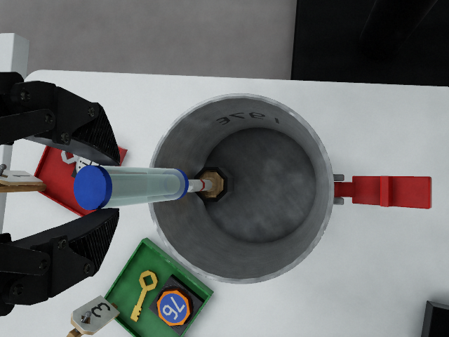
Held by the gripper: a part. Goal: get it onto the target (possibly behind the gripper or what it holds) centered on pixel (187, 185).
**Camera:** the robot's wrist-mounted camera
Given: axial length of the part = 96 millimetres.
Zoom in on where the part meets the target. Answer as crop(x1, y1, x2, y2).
crop(110, 130, 210, 230)
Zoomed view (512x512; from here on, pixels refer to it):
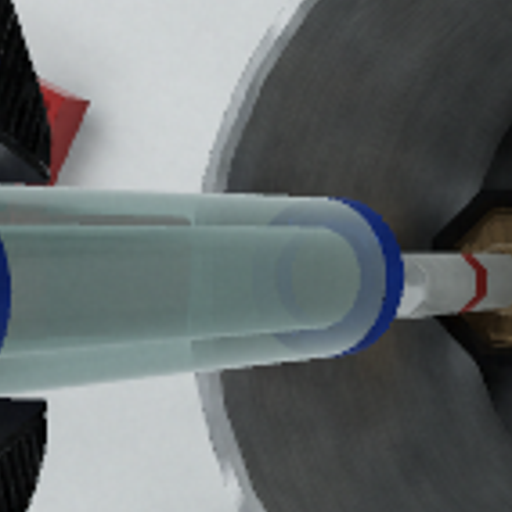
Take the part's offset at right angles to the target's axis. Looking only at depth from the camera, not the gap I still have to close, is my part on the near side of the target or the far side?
It's on the far side.
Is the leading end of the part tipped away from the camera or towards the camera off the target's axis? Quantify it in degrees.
11° towards
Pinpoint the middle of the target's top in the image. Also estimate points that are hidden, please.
x=396, y=285
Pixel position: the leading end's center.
x=336, y=276
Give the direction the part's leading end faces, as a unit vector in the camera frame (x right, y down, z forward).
[0.41, 0.02, 0.91]
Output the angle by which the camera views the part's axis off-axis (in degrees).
33
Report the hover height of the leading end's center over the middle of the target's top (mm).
14.2
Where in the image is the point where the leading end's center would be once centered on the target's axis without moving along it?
x=368, y=286
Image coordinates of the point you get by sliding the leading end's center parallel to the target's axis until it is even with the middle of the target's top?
x=365, y=275
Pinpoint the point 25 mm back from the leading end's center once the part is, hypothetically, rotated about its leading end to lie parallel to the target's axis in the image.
x=277, y=278
